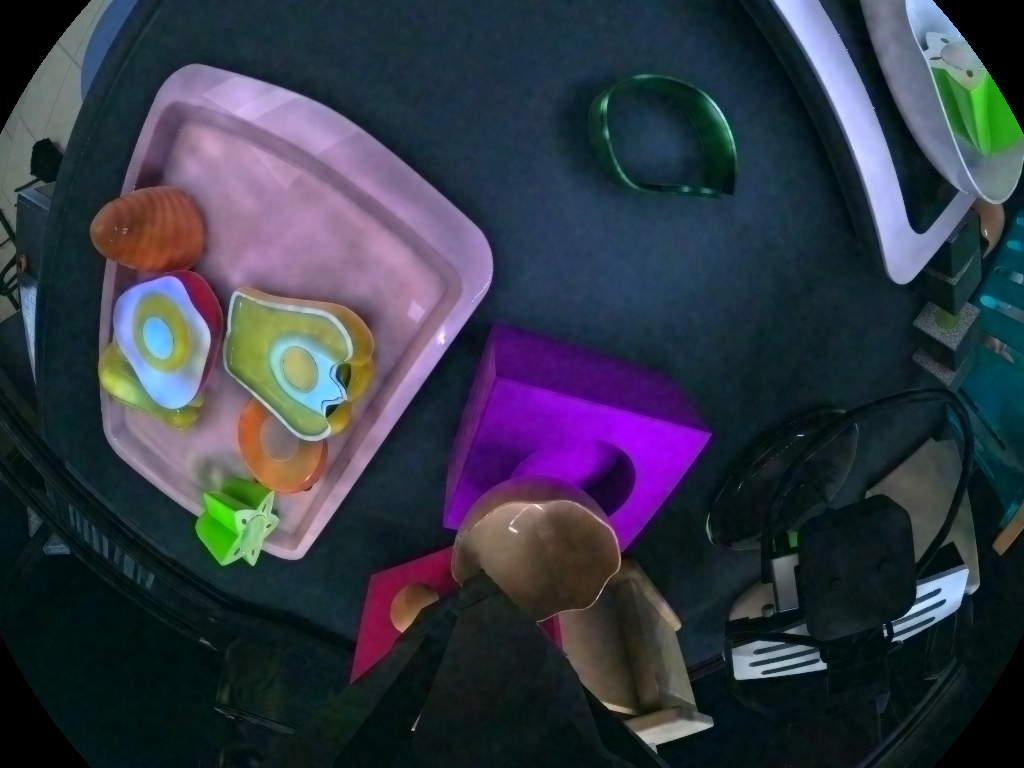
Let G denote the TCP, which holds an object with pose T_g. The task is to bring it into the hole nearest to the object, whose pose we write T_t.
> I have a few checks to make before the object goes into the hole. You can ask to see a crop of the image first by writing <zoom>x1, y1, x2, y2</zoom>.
<zoom>410, 310, 730, 630</zoom>
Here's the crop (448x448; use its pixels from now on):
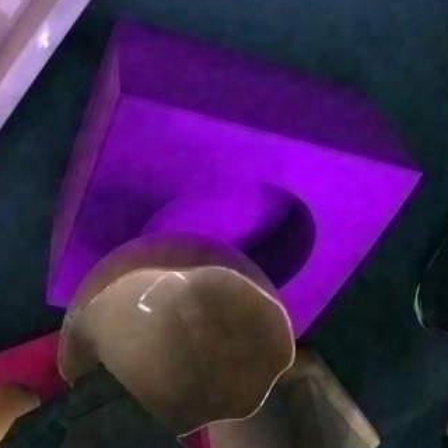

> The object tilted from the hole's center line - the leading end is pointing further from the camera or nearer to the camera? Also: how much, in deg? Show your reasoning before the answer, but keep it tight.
Leading end at (169, 276)
30 mm back along its center line: (177, 365)
If it were straight, that would be at (182, 387)
The difference has a component of 19.0 px nearer to the camera
At about 2.56 px/mm, that's 19.0 / 2.56 = 7.4 mm
Its tail end leans asin(7.4 / 30) = 14° that way, so its leading end points further from the camera
So: Further, 14°

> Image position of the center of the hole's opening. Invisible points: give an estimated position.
(226, 252)

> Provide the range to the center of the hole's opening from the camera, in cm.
13.5 cm

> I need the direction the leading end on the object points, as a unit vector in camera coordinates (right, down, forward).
[-0.01, -0.29, 0.96]

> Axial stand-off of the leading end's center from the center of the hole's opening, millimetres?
5.4 mm

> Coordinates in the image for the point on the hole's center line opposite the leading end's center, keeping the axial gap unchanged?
(230, 269)

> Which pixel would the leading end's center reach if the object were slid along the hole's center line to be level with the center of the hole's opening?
(167, 260)
